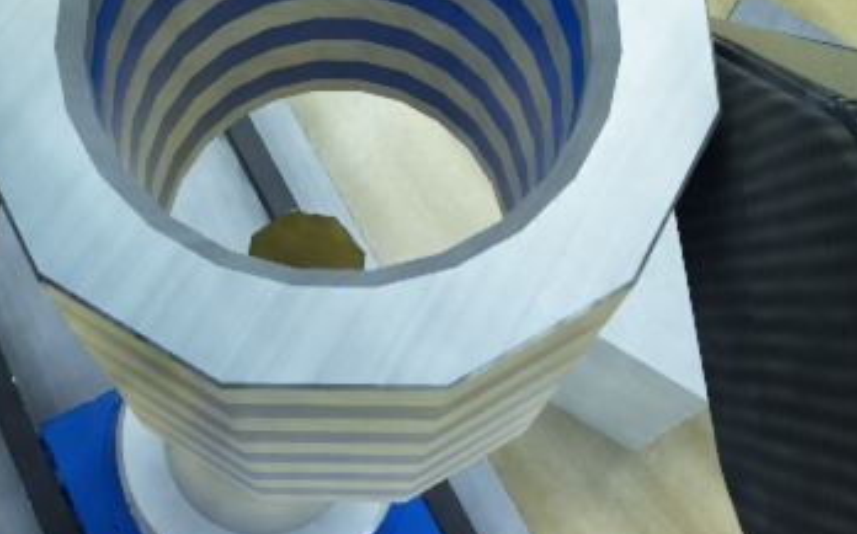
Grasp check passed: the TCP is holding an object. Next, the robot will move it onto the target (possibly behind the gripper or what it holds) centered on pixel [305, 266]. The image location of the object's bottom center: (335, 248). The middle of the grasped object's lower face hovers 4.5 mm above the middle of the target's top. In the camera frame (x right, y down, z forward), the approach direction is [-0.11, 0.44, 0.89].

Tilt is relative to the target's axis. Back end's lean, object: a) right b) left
b
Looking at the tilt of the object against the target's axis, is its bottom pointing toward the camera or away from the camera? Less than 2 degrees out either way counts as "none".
Away
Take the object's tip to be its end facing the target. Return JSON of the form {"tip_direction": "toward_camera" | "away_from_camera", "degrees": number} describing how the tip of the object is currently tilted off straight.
{"tip_direction": "away_from_camera", "degrees": 3}
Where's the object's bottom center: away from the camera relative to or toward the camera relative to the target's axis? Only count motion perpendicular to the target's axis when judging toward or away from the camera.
Away
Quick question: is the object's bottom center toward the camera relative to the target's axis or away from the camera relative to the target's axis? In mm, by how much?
1.0 mm away
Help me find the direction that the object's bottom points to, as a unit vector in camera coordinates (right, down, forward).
[0.00, 0.42, 0.91]
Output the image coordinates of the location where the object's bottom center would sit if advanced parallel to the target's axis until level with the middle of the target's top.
(330, 264)
